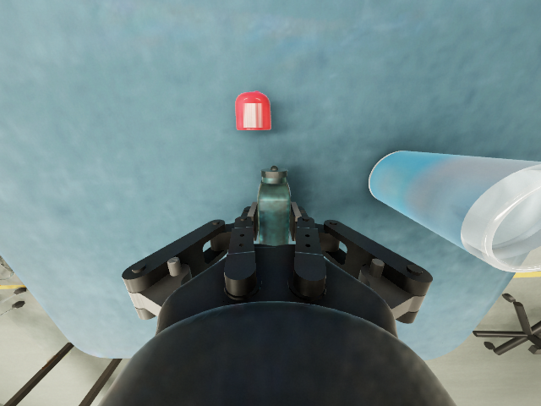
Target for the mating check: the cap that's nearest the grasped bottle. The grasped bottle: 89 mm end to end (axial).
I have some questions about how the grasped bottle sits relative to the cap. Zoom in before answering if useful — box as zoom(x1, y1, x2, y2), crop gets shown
zoom(220, 100, 390, 270)
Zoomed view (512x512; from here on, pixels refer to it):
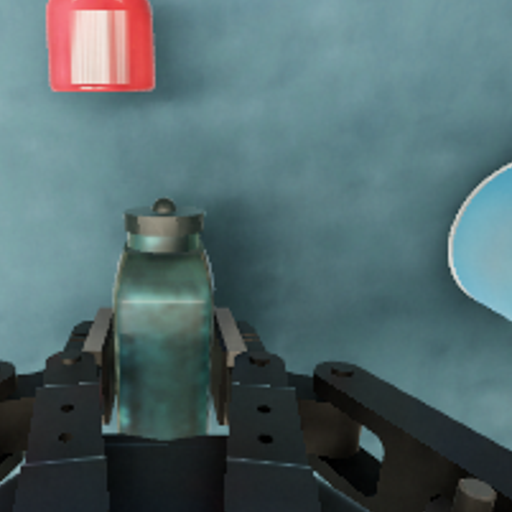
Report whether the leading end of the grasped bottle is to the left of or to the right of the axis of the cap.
right
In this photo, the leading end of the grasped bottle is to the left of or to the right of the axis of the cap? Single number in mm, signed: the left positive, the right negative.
-16
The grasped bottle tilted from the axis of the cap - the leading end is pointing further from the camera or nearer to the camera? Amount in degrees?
further, 6 deg
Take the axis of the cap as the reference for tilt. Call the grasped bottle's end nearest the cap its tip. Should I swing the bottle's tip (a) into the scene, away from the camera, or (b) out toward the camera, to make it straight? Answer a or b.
b
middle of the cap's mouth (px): [103, 90]
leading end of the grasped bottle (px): [164, 197]
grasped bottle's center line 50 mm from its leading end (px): [163, 356]
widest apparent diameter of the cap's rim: 89 px
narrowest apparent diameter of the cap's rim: 1 px
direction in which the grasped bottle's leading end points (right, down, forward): [0.00, -0.94, -0.34]
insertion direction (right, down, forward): [-0.01, -0.90, -0.43]
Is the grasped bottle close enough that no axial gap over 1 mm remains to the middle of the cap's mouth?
no
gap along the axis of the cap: 28 mm
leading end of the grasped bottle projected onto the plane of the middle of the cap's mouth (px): [163, 90]
